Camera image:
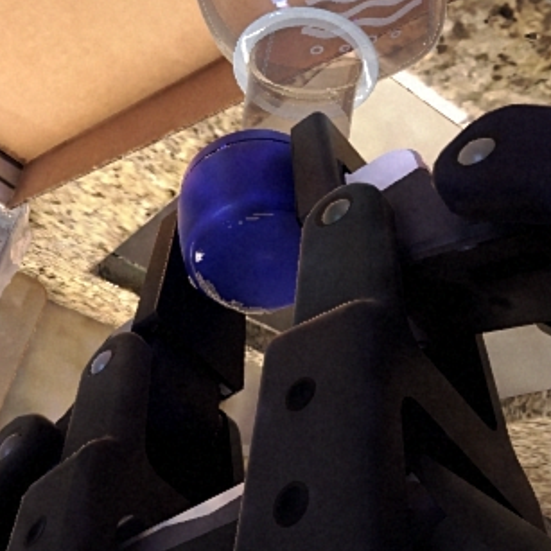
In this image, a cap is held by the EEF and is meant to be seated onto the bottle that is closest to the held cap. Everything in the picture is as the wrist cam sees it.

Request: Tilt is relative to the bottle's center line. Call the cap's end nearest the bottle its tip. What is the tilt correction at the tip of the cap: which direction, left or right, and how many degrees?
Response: Right, 13°

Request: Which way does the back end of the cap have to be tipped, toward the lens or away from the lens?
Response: Away from the lens

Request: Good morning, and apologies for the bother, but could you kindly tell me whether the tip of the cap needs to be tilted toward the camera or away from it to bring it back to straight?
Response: Toward

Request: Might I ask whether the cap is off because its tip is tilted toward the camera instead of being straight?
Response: No

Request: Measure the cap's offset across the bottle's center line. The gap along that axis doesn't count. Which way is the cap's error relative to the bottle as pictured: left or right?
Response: Left

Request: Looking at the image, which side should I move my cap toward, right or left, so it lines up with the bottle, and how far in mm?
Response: Right, 6 mm

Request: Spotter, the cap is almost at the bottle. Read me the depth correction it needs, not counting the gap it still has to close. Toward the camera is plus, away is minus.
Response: +5 mm

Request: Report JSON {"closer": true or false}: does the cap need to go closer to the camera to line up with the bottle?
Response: {"closer": true}
